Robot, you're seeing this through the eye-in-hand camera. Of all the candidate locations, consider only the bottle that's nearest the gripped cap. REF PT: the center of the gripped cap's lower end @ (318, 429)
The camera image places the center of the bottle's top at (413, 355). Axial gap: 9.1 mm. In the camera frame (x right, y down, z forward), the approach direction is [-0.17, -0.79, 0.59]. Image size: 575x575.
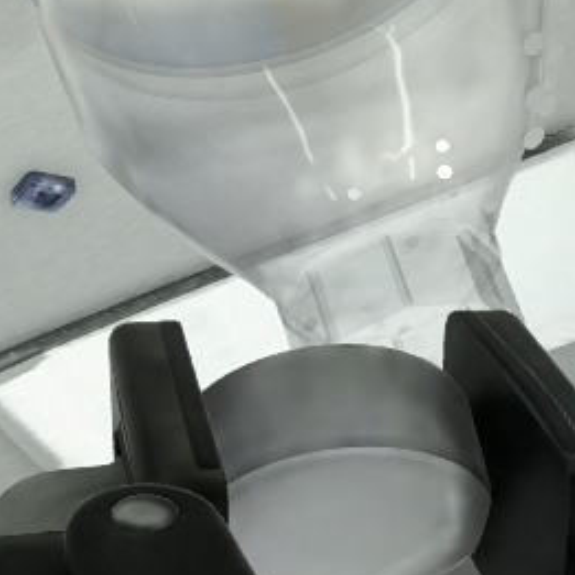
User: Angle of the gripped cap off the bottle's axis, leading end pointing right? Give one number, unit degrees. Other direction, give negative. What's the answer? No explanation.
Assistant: 5
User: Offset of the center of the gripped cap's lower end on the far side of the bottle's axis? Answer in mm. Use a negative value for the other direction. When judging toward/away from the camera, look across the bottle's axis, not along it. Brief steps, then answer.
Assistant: Leading end at (318, 429), bottle at (413, 355)
Gap along the axis ≈ 9.1 mm
Pushed straight on, it lands at (294, 349)
Its miss has a component of 38.8 px to the near side
Scale that way ≈ 4.34 px/mm
Offset = 38.8 / 4.34 = 8.9 mm
Answer: -8.9
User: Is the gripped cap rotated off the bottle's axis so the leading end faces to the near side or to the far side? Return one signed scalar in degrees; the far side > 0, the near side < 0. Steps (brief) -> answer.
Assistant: If it were straight, the gripped cap would be seen about 66° from end-on
It's seen about 57° from end-on
Its rear end leans 66 - 57 = 9° to the near side, so its leading end points to the far side
Answer: 9
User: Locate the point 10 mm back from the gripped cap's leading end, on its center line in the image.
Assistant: (335, 517)
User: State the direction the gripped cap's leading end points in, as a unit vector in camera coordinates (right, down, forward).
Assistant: [-0.05, -0.71, 0.70]
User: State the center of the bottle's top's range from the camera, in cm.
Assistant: 18.2 cm
